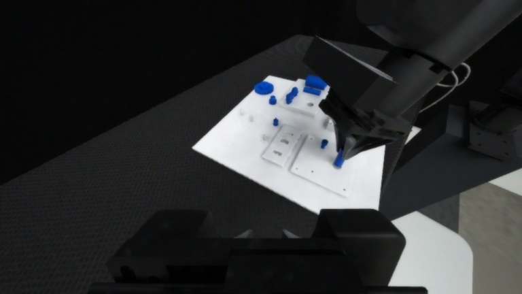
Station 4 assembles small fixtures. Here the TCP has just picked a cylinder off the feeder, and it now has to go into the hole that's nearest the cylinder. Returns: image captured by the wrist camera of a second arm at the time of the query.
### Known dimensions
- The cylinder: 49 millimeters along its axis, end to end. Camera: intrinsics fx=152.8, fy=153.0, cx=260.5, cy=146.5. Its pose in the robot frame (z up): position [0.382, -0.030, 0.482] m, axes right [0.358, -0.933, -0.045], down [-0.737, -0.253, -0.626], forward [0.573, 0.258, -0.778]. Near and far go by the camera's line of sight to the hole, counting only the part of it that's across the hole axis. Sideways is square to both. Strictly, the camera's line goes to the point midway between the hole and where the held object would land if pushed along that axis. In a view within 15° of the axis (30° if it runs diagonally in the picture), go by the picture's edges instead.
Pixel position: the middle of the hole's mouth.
[337, 165]
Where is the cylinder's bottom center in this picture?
[337, 163]
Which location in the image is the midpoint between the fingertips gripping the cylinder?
[341, 155]
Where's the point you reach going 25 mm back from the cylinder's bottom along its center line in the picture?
[341, 156]
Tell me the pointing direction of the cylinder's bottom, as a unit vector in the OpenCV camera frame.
[0.12, 0.61, 0.78]
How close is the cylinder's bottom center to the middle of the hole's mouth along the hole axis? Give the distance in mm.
Can't tell exactly at this size: probably 0 to 13 mm. A closer look would help.
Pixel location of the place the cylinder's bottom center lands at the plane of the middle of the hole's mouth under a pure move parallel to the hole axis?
[337, 165]
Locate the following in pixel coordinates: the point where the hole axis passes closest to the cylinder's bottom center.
[337, 163]
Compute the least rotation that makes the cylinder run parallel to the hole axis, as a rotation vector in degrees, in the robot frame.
[3, 2, 0]
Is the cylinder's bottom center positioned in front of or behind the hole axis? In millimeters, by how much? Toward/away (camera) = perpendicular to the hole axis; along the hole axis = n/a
Unclear from this view: probably between 5.0 mm in front and 6.0 mm behind. A closer look or another angle would help.
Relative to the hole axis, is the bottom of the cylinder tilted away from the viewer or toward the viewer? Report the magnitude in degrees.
Away, 3°
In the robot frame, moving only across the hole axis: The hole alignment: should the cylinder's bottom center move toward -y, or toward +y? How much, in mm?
+y, 0.1 mm
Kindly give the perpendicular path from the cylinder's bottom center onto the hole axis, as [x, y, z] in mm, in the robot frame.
[-0.6, 0.1, 0.0]
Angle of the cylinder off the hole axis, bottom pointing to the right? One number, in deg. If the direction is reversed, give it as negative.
+3
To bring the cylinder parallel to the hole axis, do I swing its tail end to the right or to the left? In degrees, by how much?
Right, 3°
